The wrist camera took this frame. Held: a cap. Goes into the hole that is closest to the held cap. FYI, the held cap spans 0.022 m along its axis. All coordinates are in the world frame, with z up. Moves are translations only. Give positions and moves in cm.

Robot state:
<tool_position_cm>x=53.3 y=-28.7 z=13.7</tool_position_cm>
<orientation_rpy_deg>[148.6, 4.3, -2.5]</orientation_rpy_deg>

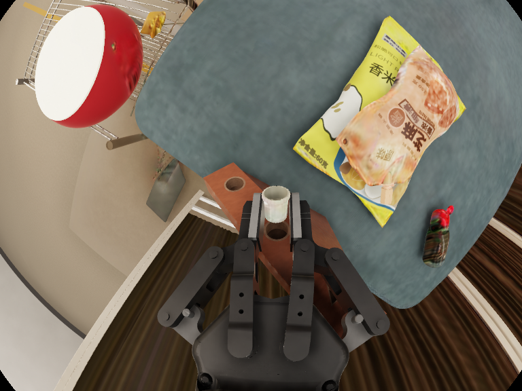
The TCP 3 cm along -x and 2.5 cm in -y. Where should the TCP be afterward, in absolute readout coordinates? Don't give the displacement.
x=50.3 y=-31.2 z=13.7
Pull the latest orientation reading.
[148.6, 4.3, -2.5]
